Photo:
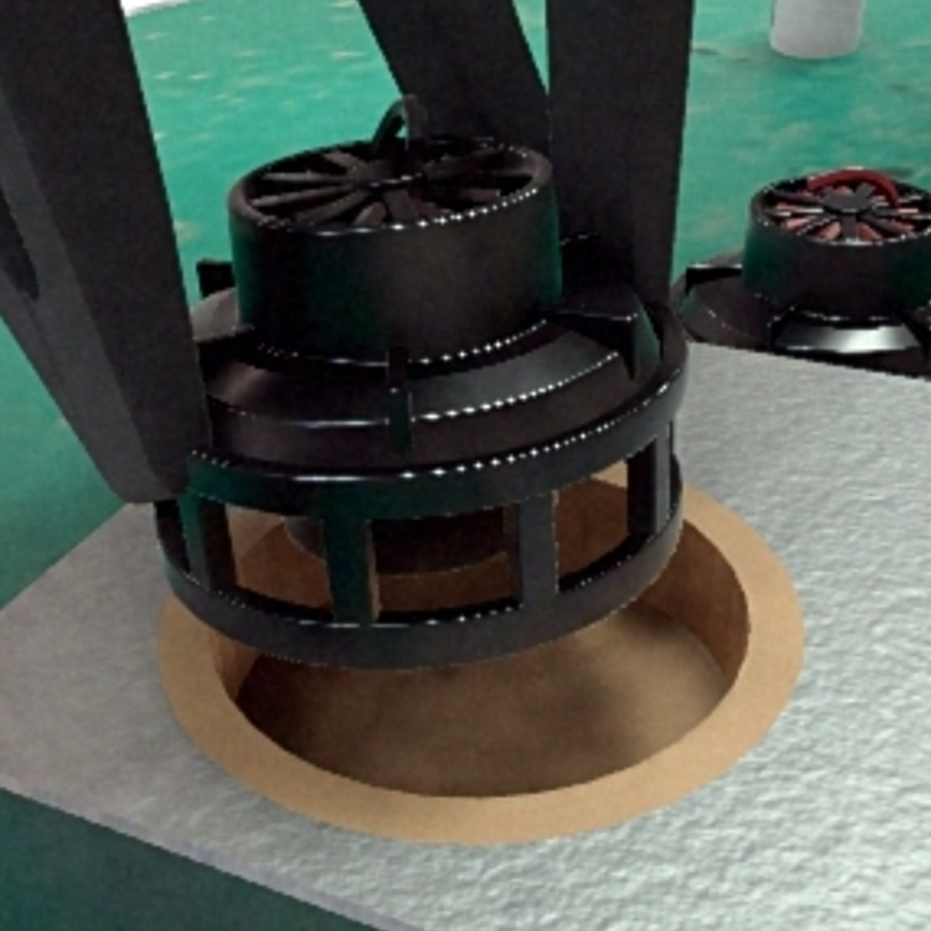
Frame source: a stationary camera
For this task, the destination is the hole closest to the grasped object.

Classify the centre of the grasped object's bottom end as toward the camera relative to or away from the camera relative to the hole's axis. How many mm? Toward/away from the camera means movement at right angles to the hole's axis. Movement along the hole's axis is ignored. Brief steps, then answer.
Leading end at (420, 518), hole at (477, 604)
Gap along the axis ≈ 4.6 mm
Pushed straight in, it lands at (423, 568)
Its miss has a component of 38.0 px away from the camera
Scale that way ≈ 7.97 px/mm
Offset = 38.0 / 7.97 = 4.8 mm
Answer: 4.8 mm away
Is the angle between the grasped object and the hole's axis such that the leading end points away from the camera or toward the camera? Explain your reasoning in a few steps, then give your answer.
If it were straight, the grasped object would be seen about 56° from end-on
It's seen about 60° from end-on
Its tail end leans 60 - 56 = 4° away from the camera, so its leading end points toward the camera
Answer: toward
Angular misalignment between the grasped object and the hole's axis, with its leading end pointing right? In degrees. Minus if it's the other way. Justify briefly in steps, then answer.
Leading end at (420, 518)
30 mm back along its center line: (383, 115)
If it were straight, that would be at (396, 123)
The difference has a component of 13.8 px left
At about 15.67 px/mm, that's 13.8 / 15.67 = 0.9 mm
Its tail end leans asin(0.9 / 30) = 2° that way, so its leading end points right
Answer: 2
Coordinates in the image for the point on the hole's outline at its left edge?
(211, 616)
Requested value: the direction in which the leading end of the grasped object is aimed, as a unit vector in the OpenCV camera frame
[0.08, 0.88, 0.47]
